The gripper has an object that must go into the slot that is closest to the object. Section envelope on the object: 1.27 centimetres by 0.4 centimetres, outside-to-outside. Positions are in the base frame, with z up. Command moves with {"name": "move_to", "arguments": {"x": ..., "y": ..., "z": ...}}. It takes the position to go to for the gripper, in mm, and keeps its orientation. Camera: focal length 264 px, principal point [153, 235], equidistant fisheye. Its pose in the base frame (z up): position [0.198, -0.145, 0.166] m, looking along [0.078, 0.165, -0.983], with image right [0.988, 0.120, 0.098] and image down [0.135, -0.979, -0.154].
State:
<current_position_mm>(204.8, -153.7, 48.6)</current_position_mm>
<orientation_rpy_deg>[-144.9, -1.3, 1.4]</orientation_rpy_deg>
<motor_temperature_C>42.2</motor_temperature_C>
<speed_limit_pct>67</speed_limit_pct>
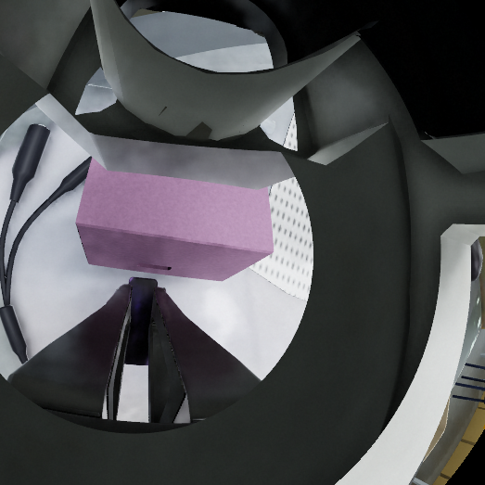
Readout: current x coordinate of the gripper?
204.8

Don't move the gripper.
{"name": "move_to", "arguments": {"x": 204.8, "y": -153.7, "z": 48.6}}
